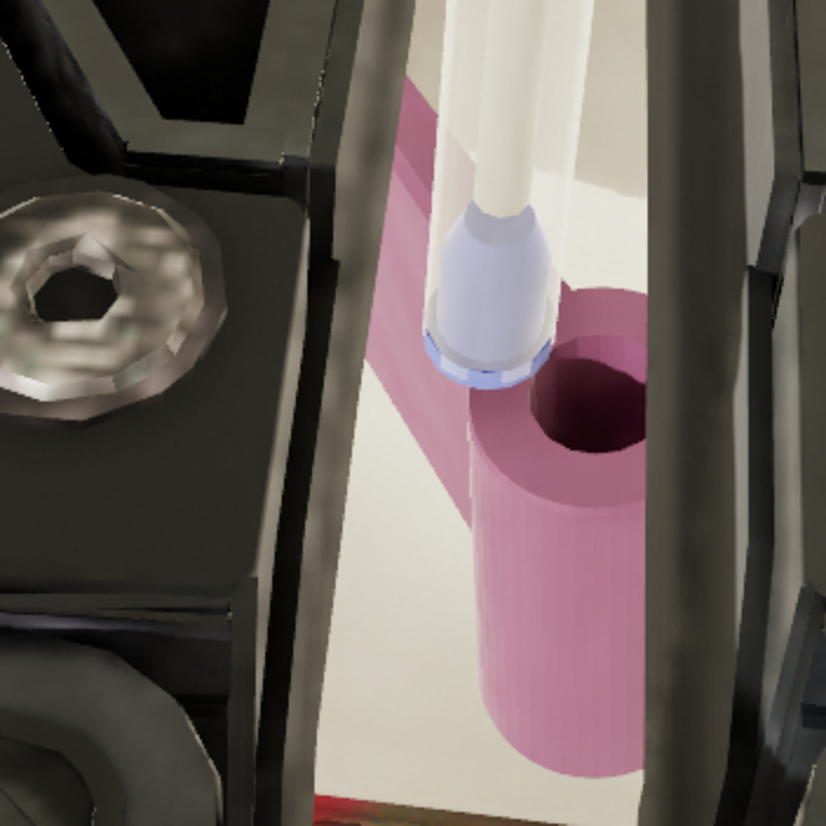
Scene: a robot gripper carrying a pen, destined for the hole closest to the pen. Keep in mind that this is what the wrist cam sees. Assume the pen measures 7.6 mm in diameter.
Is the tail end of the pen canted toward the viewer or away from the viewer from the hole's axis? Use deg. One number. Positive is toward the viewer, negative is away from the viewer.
0.5
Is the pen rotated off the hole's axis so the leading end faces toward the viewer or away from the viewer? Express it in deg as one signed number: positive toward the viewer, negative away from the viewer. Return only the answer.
-0.5
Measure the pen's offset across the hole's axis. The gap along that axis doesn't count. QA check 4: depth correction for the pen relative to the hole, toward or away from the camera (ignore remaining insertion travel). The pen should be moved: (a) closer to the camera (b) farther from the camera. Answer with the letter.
b
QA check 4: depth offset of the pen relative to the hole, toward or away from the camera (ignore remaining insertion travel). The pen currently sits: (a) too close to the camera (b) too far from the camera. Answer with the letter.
a
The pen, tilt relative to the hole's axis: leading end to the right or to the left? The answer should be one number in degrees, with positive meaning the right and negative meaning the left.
-4.8
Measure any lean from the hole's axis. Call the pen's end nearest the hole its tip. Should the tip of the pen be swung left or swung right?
It should be swung right.
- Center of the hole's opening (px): (598, 392)
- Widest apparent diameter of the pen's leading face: 131 px
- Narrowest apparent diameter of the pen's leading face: 109 px
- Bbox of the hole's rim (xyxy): [528, 334, 668, 453]
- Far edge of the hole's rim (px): (596, 333)
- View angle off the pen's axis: 37.2 deg
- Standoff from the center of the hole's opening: 13.7 mm
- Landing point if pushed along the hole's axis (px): (492, 489)
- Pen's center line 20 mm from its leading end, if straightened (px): (479, 104)
